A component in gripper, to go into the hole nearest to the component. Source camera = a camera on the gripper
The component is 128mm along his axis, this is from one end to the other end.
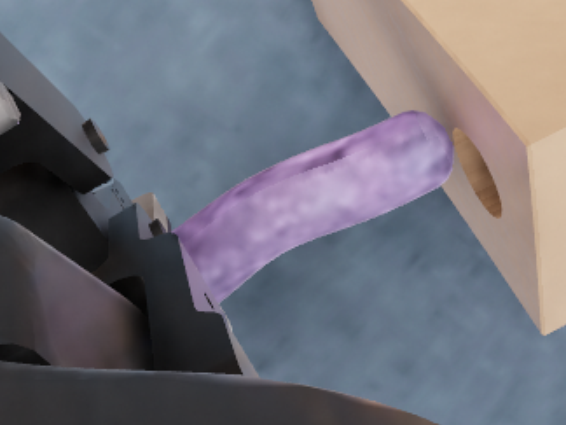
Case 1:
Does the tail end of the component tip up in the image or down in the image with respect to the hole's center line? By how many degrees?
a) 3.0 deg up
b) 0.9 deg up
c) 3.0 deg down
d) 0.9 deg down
a
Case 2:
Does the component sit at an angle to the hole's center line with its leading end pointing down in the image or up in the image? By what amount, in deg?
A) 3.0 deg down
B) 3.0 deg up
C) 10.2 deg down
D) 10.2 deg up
A
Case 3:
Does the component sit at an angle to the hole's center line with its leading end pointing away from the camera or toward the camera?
toward
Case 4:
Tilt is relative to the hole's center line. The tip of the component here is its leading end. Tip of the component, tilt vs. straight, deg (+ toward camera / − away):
11.5°
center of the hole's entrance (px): (477, 173)
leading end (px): (450, 138)
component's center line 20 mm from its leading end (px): (346, 183)
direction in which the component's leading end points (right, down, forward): [0.88, -0.38, -0.28]
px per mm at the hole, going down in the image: 5.7
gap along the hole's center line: 0.15 cm
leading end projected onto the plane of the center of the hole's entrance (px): (457, 134)
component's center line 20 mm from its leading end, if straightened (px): (349, 188)
